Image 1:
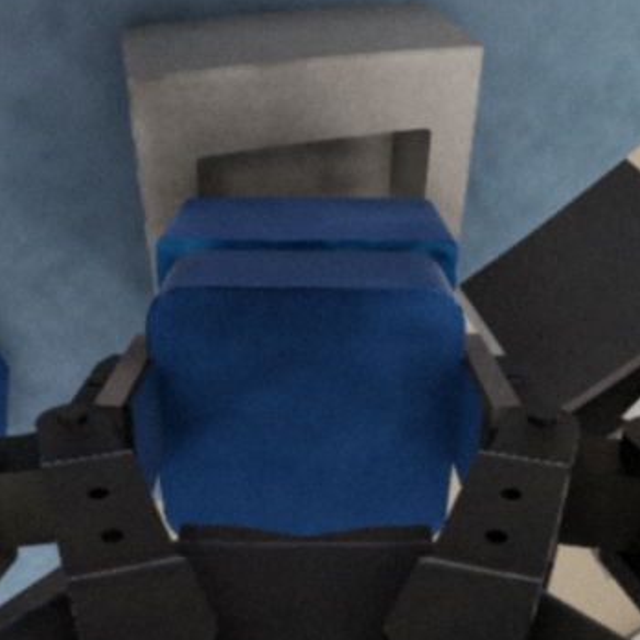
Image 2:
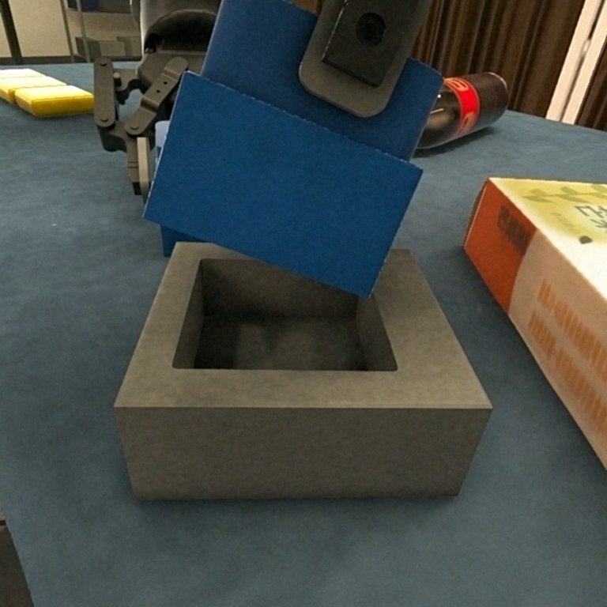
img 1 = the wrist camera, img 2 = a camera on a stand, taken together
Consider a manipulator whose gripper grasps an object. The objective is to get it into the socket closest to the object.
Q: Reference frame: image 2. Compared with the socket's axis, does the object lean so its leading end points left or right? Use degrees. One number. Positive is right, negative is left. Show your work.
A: Leading end at (263, 239)
30 mm back along its center line: (294, 149)
If it were straight, that would be at (264, 146)
The difference has a component of 30.7 px right
At about 3.3 px/mm, that's 30.7 / 3.3 = 9.3 mm
Its tail end leans asin(9.3 / 30) = 18° that way, so its leading end points left
Answer: -18
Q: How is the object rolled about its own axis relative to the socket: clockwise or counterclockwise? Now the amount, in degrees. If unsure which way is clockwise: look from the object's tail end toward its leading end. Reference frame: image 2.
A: 3 degrees clockwise
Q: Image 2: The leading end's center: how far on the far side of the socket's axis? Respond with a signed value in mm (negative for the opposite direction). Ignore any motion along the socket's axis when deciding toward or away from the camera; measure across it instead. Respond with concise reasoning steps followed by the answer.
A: Image 2: leading end at (263, 239), socket at (285, 306)
Image 1: leading end at (307, 315), socket at (316, 243)
Let g be the gap along the axis, d the offset away from image 2's camera, and s the offset to the right in image 2
s ≈ -8.1 mm
In image 2 it looks 21.8 mm out along the axis: 0.83 g + 0.56 d + 0.02 s = 21.8
In image 1 it looks -10.8 mm across the axis (right is positive): -0.92 d + 0.39 s = -10.8
Solving: g = 20.9 mm, d = 8.3 mm
Answer: +8.3
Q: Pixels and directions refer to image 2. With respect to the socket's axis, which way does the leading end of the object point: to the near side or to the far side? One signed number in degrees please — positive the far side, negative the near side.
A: -16
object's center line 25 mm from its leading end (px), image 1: (306, 356)
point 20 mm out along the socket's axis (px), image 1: (337, 285)
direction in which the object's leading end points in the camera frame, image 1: [-0.01, -0.29, 0.96]
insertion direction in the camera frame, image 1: [-0.28, -0.56, 0.78]
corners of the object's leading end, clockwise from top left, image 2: (140, 218), (185, 195), (339, 252), (370, 299)
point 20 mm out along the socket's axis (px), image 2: (287, 254)
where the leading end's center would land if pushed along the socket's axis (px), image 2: (262, 292)
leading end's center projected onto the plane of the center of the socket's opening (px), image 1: (288, 270)
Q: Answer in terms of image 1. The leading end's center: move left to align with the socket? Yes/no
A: no
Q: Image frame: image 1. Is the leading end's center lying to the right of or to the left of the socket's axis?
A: left
